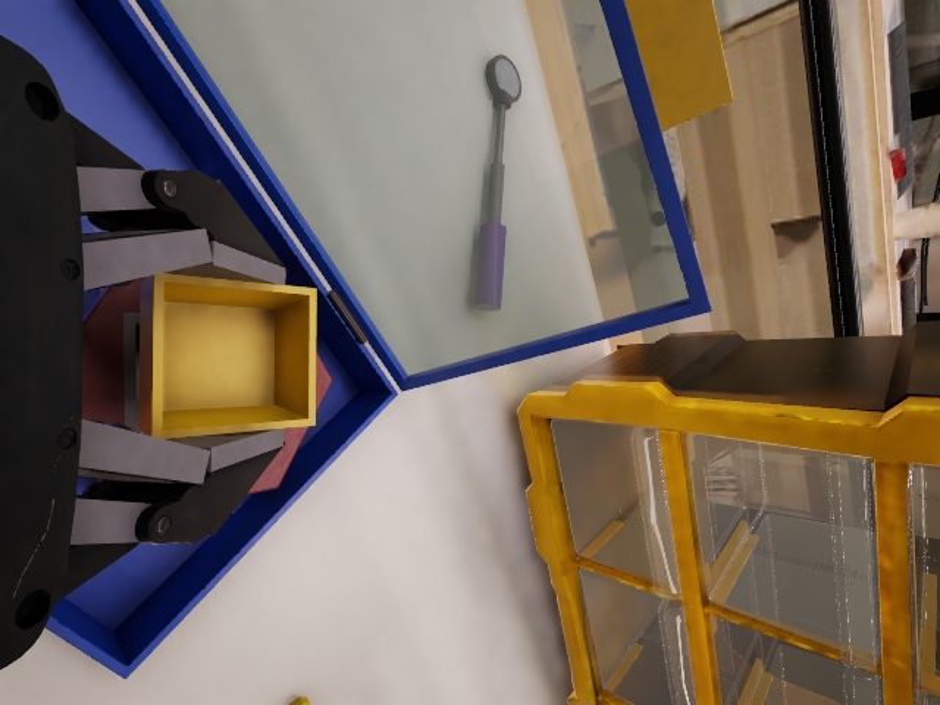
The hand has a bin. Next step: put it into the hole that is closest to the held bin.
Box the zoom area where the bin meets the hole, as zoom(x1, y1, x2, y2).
zoom(50, 170, 390, 510)
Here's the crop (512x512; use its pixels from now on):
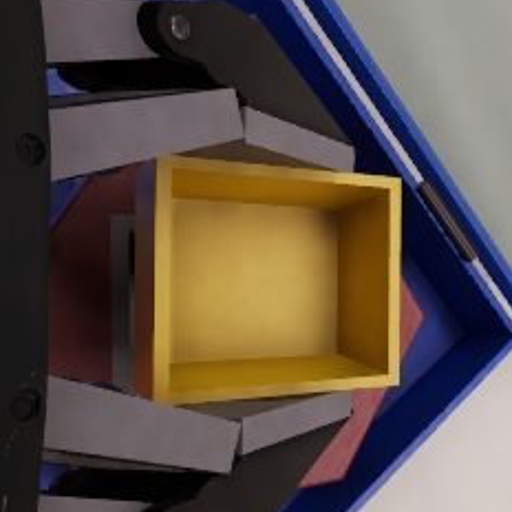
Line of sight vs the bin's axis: 13°
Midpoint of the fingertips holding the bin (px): [298, 281]
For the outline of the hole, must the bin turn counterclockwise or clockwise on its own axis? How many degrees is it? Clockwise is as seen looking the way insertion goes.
1° counterclockwise
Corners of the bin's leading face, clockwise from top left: [135, 170], [356, 190], [354, 373], [132, 390]
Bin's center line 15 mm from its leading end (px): [272, 280]
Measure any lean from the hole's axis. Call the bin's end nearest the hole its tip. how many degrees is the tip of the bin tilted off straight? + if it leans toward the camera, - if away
-4°
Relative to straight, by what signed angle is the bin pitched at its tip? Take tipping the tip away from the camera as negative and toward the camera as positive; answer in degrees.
-4°
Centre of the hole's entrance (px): [241, 325]
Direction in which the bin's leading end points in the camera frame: [-0.65, 0.01, 0.76]
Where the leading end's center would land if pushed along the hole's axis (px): [223, 281]
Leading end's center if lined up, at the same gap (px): [274, 330]
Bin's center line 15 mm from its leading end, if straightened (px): [277, 280]
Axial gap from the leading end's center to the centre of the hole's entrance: 25 mm
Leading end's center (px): [254, 281]
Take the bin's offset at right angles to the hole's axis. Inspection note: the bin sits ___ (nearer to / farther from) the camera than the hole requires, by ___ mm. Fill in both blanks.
Nearer to, 5 mm
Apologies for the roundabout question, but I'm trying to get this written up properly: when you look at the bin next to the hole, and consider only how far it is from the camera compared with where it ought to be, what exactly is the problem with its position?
It's too close to the camera
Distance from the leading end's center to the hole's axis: 12 mm
